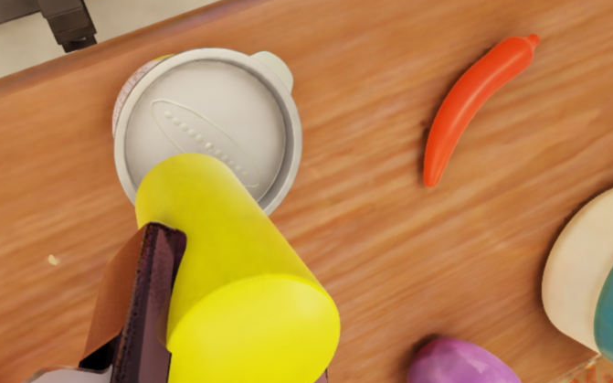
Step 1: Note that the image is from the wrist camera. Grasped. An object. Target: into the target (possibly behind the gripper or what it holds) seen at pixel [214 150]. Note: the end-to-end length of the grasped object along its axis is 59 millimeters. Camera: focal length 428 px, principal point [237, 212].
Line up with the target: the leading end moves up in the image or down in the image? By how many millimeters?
8.8 mm up
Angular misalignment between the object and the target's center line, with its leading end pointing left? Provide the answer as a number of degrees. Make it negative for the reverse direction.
-1
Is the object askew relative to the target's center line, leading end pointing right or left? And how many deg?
1° right
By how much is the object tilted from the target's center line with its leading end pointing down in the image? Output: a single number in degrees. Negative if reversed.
-7
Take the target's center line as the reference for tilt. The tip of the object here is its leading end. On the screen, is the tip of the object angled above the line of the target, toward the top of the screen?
Yes
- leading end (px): [189, 203]
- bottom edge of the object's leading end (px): [190, 249]
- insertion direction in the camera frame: [-0.29, -0.31, 0.90]
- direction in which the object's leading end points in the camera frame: [-0.27, -0.43, 0.86]
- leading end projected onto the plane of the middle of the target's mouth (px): [173, 179]
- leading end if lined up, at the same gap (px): [238, 169]
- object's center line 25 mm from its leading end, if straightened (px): [210, 236]
